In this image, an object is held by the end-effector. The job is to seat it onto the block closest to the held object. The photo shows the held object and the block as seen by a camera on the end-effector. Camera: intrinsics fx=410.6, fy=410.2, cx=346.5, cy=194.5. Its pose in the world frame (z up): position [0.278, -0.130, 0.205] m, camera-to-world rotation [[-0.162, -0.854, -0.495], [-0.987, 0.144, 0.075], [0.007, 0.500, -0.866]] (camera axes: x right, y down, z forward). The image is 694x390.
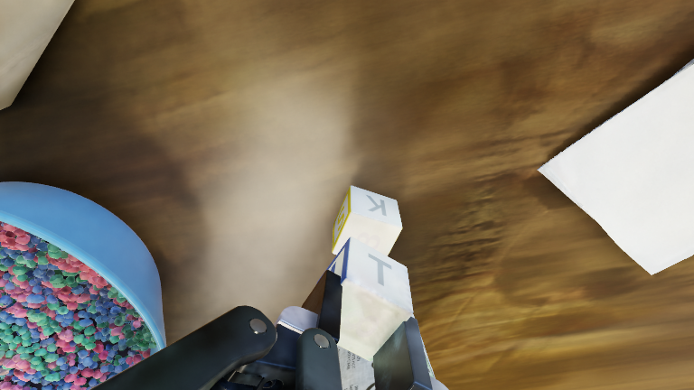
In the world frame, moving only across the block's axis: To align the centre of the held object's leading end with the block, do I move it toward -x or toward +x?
-x
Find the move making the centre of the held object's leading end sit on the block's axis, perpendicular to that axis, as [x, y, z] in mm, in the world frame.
[-7.6, -3.1, 0.0]
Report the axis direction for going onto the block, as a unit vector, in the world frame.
[0.00, 0.00, -1.00]
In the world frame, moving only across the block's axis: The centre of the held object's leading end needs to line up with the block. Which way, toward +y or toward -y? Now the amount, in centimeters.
0.3 cm -y
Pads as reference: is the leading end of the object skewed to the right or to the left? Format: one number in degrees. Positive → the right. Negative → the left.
0
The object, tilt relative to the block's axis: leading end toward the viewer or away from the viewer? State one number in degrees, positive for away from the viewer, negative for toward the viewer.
7
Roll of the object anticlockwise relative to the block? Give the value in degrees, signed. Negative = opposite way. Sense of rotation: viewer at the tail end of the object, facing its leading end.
-10
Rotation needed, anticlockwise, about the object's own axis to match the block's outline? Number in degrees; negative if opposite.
10
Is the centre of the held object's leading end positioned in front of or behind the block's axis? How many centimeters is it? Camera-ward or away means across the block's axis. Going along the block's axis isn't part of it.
0.7 cm in front
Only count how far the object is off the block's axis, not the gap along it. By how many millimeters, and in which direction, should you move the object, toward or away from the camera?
7 mm away from the camera
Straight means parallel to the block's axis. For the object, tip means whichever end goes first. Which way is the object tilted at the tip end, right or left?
Right
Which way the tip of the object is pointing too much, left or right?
It points too much to the right.
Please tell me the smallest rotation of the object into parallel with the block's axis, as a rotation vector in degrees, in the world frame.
[2, -7, 0]
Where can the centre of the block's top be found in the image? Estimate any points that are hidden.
(366, 241)
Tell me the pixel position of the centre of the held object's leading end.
(361, 274)
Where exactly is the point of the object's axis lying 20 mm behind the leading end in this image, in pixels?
(360, 303)
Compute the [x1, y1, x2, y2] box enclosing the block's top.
[331, 210, 403, 269]
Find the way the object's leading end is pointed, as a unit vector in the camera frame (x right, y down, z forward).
[0.05, -0.40, 0.92]
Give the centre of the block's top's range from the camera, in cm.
21.9 cm
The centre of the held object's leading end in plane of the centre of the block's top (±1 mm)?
no
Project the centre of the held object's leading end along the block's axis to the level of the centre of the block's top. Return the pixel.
(358, 230)
